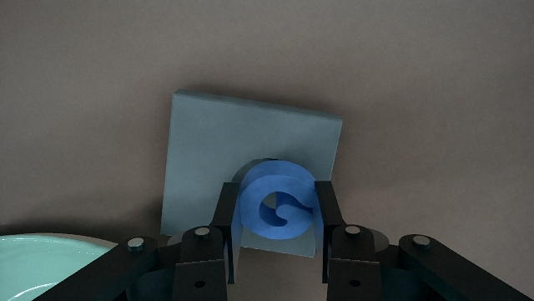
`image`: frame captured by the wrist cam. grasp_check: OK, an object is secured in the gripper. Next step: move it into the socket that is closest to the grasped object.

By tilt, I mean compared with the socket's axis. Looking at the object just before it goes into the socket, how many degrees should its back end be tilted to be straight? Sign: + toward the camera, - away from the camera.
+12°
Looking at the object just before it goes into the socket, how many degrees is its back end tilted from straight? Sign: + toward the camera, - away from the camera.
-12°
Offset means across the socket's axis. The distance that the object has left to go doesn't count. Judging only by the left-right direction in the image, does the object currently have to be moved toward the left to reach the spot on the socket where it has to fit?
Yes
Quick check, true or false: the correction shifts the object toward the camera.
False
